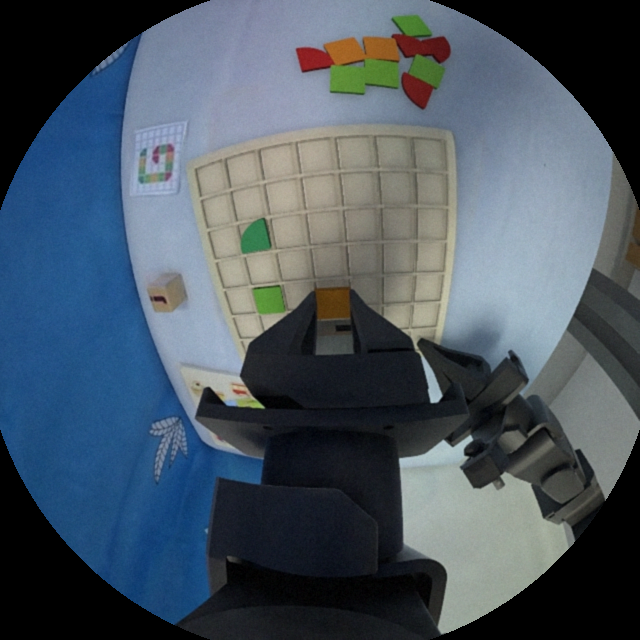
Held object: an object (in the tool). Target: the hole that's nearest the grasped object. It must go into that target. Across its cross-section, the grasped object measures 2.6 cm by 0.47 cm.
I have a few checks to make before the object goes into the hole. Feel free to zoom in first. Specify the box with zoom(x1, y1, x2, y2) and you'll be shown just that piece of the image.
zoom(280, 230, 410, 360)
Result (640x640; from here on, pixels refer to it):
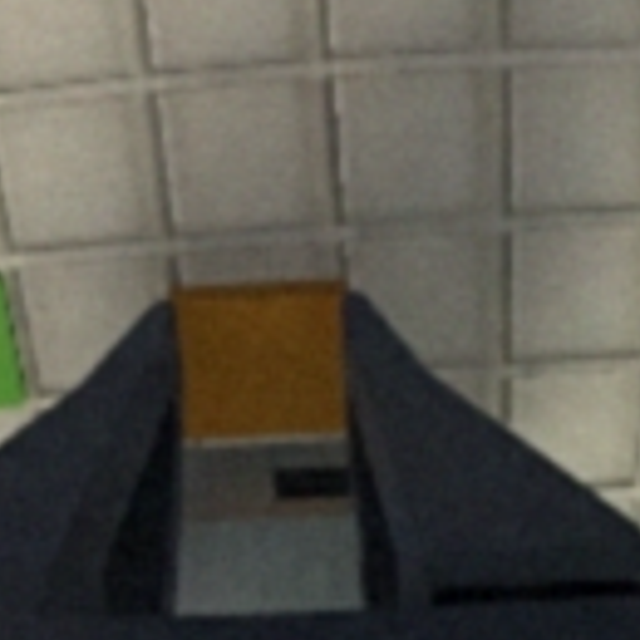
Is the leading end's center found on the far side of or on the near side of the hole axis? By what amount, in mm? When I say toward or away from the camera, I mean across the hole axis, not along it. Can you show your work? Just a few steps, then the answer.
Leading end at [269, 426], hole at [359, 480]
Gap along the axis ≈ 8.2 mm
Pushed straight in, it lands at [273, 463]
Its miss has a component of 22.8 px to the far side
Scale that way ≈ 4.58 px/mm
Offset = 22.8 / 4.58 = 5.0 mm
Answer: 5.0 mm to the far side
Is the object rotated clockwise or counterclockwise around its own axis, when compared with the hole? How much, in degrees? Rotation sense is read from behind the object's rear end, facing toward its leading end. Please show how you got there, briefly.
Across its leading end, its midline runs from [185, 431] to [353, 422]
Matched to the hole, that would run from [185, 430] to [353, 422]
So it's rolled about 1° counterclockwise
Answer: 1° counterclockwise
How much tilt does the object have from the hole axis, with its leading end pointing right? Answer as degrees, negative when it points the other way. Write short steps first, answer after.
Leading end at [269, 426]
20 mm back along its center line: [259, 324]
If it were straight, that would be at [258, 325]
The difference has a component of 1.7 px right
At about 7.01 px/mm, that's 1.7 / 7.01 = 0.2 mm
Its rear end leans asin(0.2 / 20) = 1° that way, so its leading end points left
Answer: -1
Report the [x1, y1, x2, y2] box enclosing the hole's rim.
[269, 460, 450, 500]
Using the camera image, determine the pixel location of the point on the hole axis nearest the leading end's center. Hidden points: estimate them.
[358, 443]
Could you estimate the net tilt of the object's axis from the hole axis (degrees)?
1
